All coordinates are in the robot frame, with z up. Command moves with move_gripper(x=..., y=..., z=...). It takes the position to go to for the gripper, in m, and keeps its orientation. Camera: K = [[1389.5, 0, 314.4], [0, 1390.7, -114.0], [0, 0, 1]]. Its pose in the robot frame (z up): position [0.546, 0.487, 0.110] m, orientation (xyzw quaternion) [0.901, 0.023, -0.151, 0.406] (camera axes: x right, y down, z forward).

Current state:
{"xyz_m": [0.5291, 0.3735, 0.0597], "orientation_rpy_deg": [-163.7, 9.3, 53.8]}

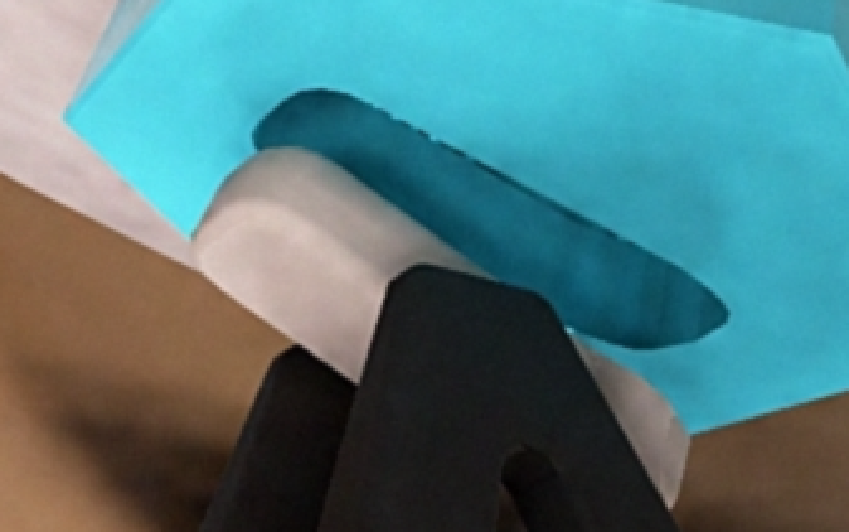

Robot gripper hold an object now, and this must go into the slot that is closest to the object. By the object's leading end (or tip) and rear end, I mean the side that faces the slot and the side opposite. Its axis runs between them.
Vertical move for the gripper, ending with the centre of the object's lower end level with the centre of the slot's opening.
move_gripper(x=0.5291, y=0.3735, z=0.0511)
